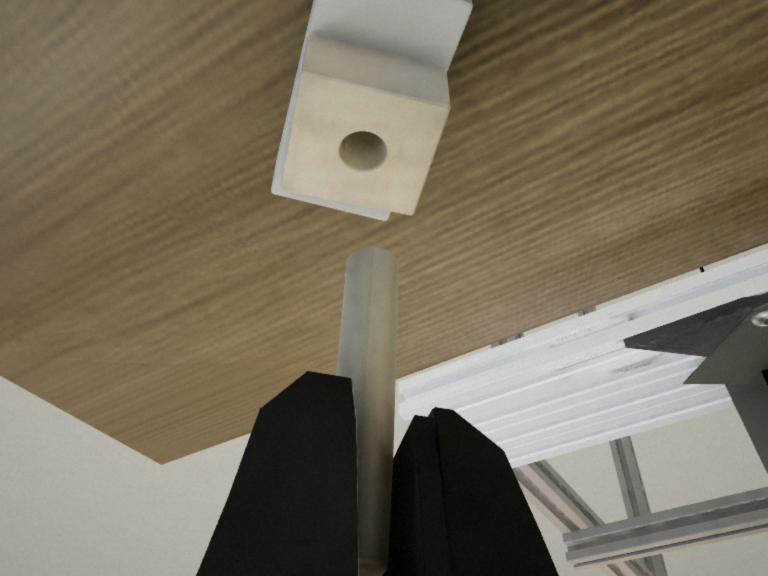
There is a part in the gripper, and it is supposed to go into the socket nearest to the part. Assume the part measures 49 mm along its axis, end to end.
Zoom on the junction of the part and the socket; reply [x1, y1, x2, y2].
[150, 0, 610, 460]
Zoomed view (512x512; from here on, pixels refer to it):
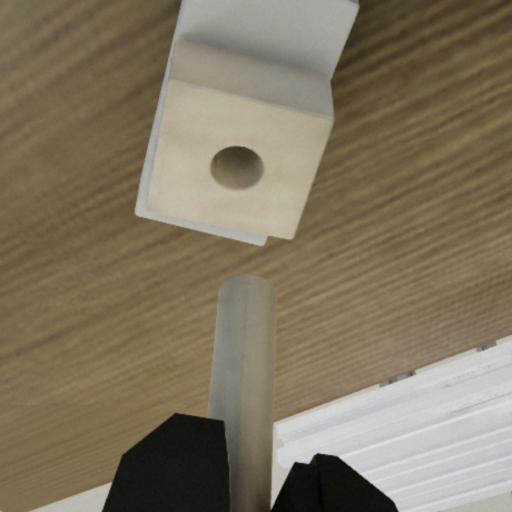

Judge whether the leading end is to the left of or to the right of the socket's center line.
Right

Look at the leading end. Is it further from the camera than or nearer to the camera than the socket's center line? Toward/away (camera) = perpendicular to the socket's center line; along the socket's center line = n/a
Nearer

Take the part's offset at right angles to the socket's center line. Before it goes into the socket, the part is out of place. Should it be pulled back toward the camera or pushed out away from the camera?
Pushed out

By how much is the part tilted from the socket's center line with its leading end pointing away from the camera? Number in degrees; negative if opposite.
-5

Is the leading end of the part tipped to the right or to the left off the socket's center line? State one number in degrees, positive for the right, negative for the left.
1

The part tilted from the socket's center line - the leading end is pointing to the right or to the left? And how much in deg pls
1° right
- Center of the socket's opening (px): [237, 169]
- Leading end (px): [248, 293]
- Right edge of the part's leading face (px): [277, 295]
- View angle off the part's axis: 50°
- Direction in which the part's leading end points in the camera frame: [0.04, -0.79, 0.61]
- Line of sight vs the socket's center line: 36°
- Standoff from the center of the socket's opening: 35.5 mm
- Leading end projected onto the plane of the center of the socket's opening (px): [251, 154]
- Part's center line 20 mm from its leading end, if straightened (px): [245, 401]
